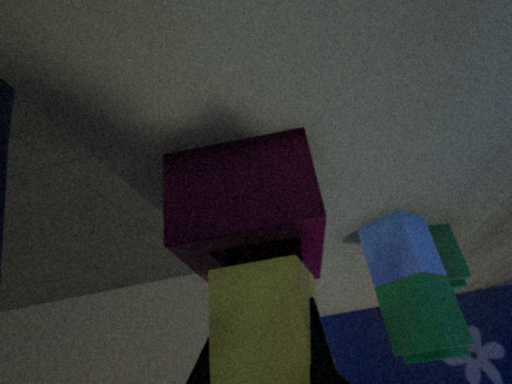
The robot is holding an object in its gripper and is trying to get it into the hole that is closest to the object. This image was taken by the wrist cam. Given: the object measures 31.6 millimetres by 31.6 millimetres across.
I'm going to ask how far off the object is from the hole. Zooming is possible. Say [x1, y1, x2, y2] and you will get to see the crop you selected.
[160, 164, 380, 384]
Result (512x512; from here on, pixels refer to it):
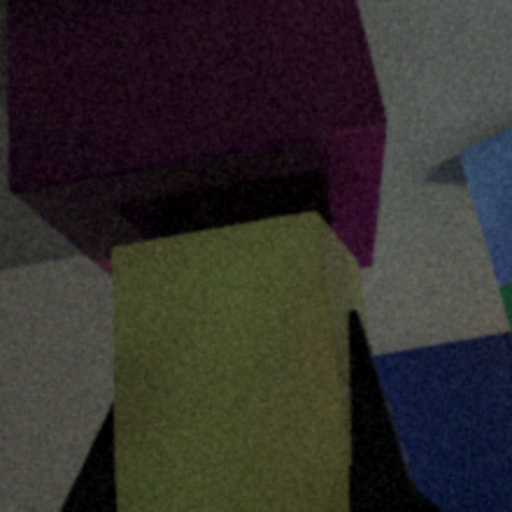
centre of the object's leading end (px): [243, 253]
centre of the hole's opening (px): [233, 217]
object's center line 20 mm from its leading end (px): [255, 386]
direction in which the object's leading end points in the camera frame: [-0.08, -0.88, 0.48]
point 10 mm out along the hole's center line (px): [241, 276]
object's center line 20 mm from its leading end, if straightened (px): [262, 385]
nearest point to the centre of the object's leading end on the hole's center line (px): [239, 258]
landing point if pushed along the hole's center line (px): [237, 212]
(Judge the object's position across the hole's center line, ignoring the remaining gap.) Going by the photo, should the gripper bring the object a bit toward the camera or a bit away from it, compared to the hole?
A bit away from the camera, 2 mm.
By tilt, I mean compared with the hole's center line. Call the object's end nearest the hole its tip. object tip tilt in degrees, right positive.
3
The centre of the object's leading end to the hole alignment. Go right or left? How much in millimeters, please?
1 mm left
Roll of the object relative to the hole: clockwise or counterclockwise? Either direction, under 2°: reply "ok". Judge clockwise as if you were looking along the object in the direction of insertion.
counterclockwise
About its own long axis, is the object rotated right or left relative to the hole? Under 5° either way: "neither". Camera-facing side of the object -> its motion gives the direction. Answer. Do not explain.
left
